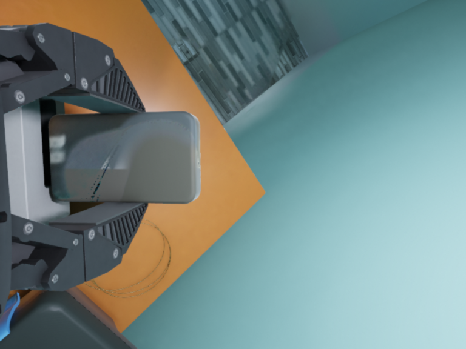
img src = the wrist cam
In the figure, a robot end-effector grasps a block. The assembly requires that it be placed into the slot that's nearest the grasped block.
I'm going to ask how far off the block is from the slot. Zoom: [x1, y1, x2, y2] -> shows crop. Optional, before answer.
[30, 10, 290, 270]
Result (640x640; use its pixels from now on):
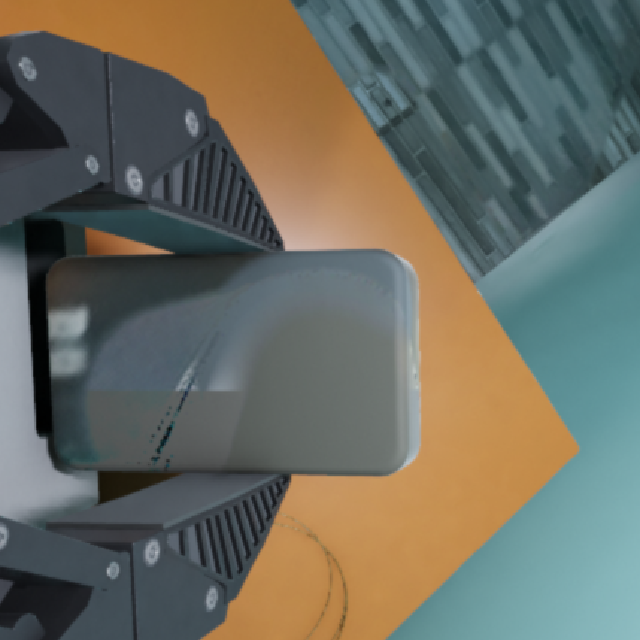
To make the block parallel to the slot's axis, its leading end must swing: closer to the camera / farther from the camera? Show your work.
If it were straight, the block would be seen about 65° from end-on
It's seen about 50° from end-on
Its back end leans 65 - 50 = 15° closer to the camera, so its leading end points farther from the camera
Answer: Closer
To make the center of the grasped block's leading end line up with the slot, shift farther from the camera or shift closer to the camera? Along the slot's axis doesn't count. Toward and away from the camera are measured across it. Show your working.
Leading end at [69, 364], slot at [50, 326]
Gap along the axis ≈ 5.4 mm
Pushed straight in, it lands at [49, 364]
Its miss has a component of 3.5 px closer to the camera
Scale that way ≈ 1.75 px/mm
Offset = 3.5 / 1.75 = 2.0 mm
Answer: Farther
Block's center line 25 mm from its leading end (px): [147, 364]
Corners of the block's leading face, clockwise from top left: [40, 267], [86, 274], [95, 451], [50, 460]
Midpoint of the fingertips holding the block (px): [250, 363]
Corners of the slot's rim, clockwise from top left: [23, 205], [63, 221], [74, 431], [36, 439]
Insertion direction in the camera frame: [-0.99, 0.02, -0.14]
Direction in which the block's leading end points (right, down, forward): [-0.99, -0.01, 0.13]
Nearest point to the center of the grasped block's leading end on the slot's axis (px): [70, 326]
